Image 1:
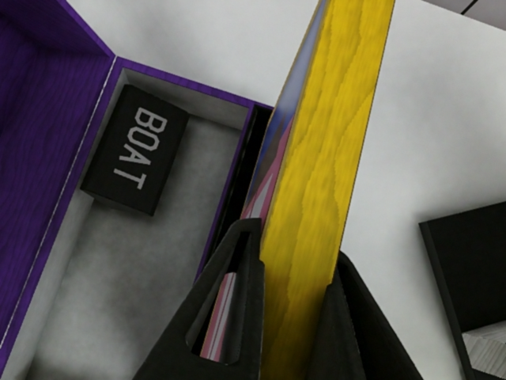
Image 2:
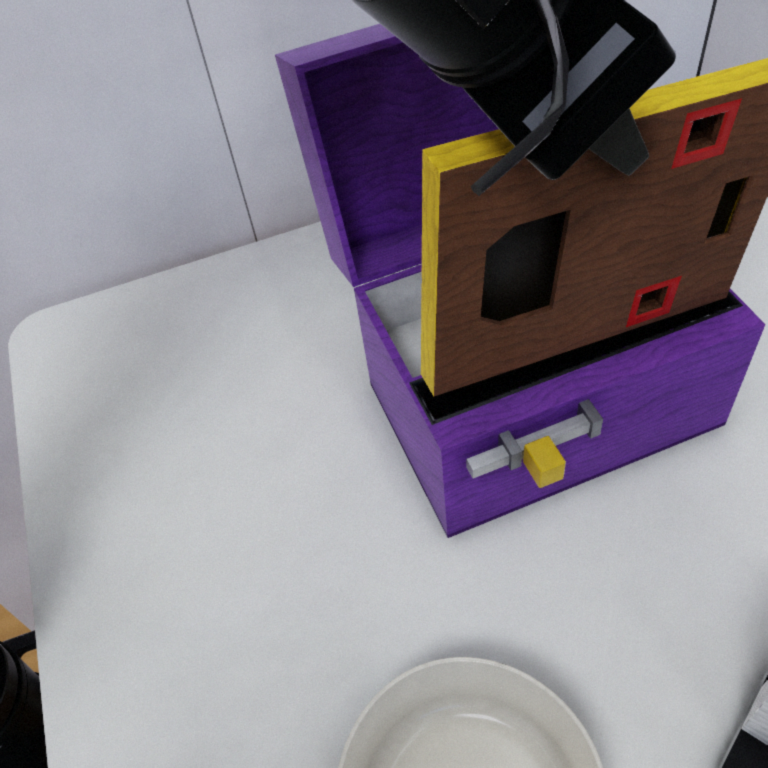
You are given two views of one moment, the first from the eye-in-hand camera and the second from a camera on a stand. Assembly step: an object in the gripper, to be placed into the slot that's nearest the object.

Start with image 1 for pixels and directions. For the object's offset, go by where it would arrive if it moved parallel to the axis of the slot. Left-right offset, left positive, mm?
-3 mm
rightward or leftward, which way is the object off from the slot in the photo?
rightward
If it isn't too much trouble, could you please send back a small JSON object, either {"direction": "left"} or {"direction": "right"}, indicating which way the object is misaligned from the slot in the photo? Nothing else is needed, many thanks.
{"direction": "right"}
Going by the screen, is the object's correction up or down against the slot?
The correction is up on the screen.
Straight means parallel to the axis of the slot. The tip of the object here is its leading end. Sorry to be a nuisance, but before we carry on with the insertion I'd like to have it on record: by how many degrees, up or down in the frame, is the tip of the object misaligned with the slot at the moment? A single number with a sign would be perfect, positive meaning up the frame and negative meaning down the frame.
-4°
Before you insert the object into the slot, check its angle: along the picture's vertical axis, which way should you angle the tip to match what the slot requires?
Up
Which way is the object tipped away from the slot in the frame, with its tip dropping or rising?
dropping
